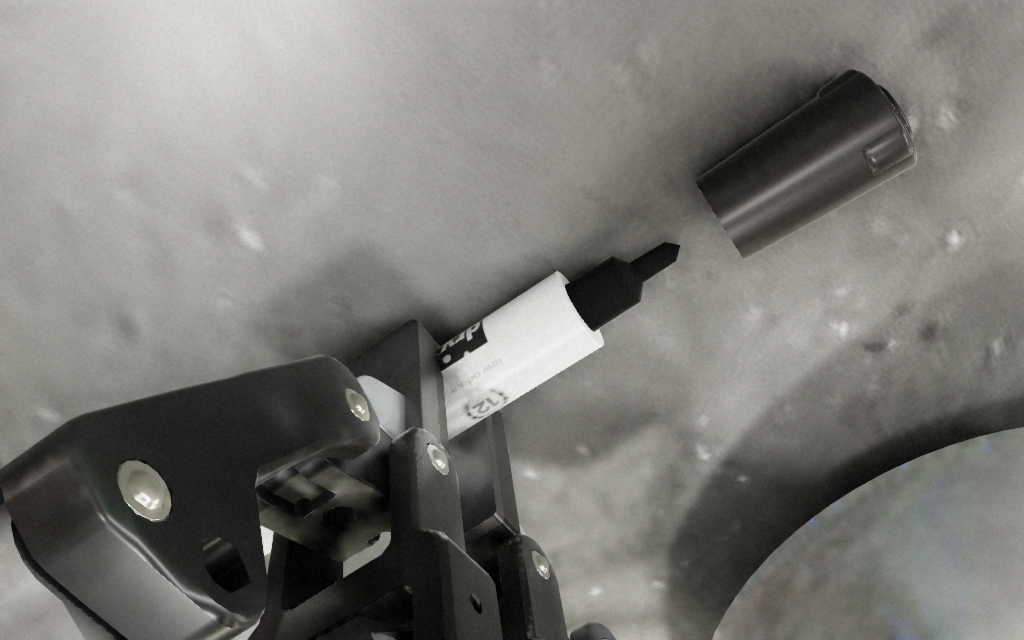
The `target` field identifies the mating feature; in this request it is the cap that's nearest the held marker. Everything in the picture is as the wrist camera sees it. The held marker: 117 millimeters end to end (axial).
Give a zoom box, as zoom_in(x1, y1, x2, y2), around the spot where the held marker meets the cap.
zoom_in(490, 140, 740, 390)
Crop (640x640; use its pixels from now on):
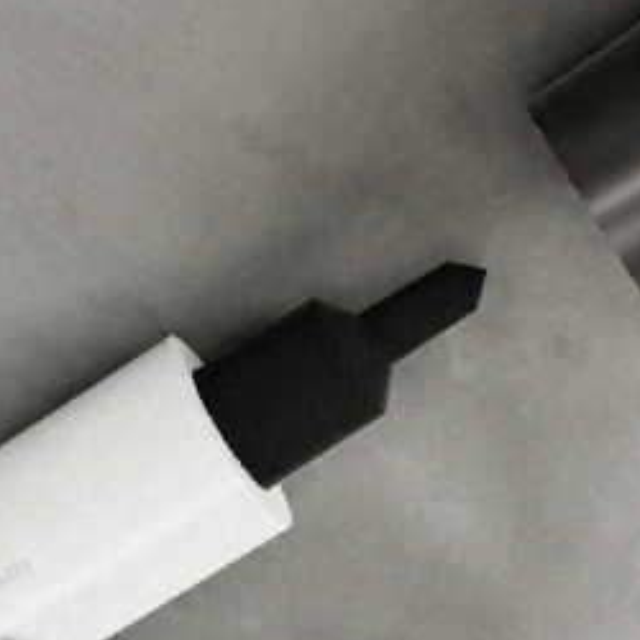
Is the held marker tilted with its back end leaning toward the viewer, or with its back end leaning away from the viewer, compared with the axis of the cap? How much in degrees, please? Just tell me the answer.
0°
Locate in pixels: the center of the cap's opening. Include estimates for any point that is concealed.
(586, 206)
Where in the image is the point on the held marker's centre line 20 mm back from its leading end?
(242, 423)
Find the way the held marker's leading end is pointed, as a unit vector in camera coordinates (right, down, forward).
[0.82, -0.52, -0.21]
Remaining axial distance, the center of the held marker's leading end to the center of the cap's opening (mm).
7.8 mm
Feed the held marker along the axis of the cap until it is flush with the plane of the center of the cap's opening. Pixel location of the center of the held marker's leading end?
(587, 207)
